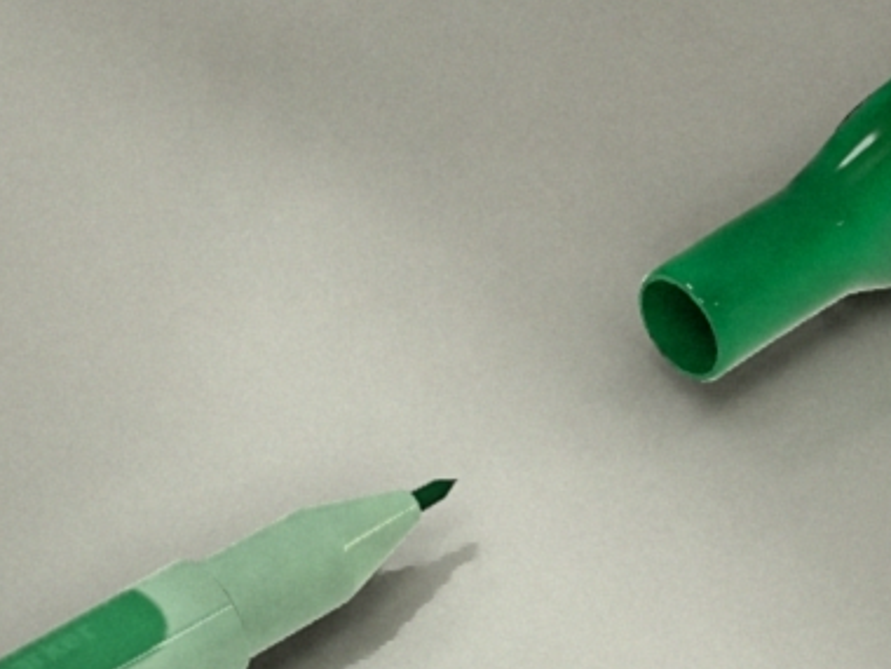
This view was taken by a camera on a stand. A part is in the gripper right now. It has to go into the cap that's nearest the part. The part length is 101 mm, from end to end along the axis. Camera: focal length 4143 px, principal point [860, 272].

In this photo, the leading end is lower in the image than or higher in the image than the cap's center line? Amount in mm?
lower, 0.4 mm

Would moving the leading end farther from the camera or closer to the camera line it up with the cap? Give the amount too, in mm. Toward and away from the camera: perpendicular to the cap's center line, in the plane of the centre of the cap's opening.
closer, 0.6 mm

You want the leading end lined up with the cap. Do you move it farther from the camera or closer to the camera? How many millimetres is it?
closer, 0.6 mm

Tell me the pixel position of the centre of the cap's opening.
[679, 327]

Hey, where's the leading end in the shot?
[458, 478]

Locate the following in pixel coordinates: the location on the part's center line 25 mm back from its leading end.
[208, 618]

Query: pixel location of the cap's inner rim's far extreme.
[656, 342]

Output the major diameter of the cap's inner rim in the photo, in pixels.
107 px

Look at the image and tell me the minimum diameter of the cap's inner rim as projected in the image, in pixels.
56 px

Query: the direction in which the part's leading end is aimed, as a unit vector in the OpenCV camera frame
[0.72, -0.40, 0.57]

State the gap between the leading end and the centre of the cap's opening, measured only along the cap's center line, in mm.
24.9 mm

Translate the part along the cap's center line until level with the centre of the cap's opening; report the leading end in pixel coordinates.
[679, 333]
